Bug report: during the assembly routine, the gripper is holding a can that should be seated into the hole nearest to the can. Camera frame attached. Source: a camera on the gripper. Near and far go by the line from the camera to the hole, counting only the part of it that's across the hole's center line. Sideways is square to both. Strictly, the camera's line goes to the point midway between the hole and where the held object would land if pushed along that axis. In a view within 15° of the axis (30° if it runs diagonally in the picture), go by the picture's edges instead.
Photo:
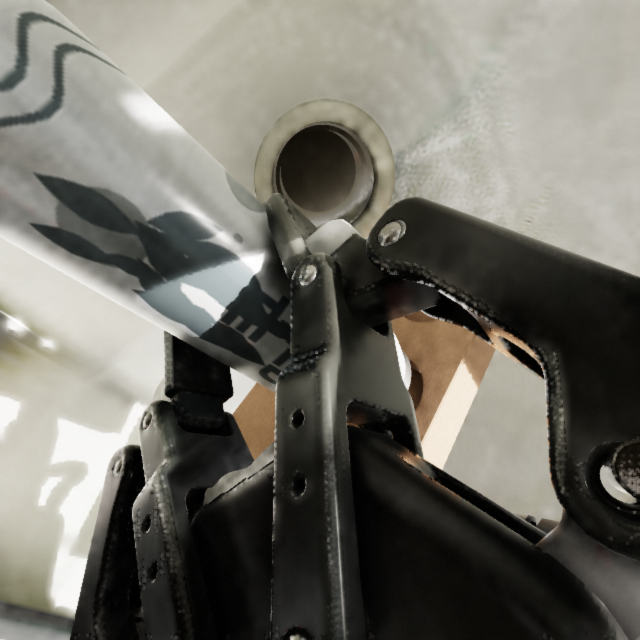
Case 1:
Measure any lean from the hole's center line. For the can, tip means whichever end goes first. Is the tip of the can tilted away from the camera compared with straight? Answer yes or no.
yes

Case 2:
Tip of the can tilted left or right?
Right

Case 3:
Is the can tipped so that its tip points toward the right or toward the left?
Its tip points toward the right.

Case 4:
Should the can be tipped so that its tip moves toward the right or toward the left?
Its tip should move toward the left.

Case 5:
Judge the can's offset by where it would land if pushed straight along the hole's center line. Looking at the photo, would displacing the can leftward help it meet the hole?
Yes

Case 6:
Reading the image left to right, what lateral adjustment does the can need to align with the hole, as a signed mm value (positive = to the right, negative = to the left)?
-1.1 mm

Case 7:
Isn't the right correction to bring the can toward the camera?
No

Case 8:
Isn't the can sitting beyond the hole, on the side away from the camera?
No

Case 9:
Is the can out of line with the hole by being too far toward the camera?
Yes
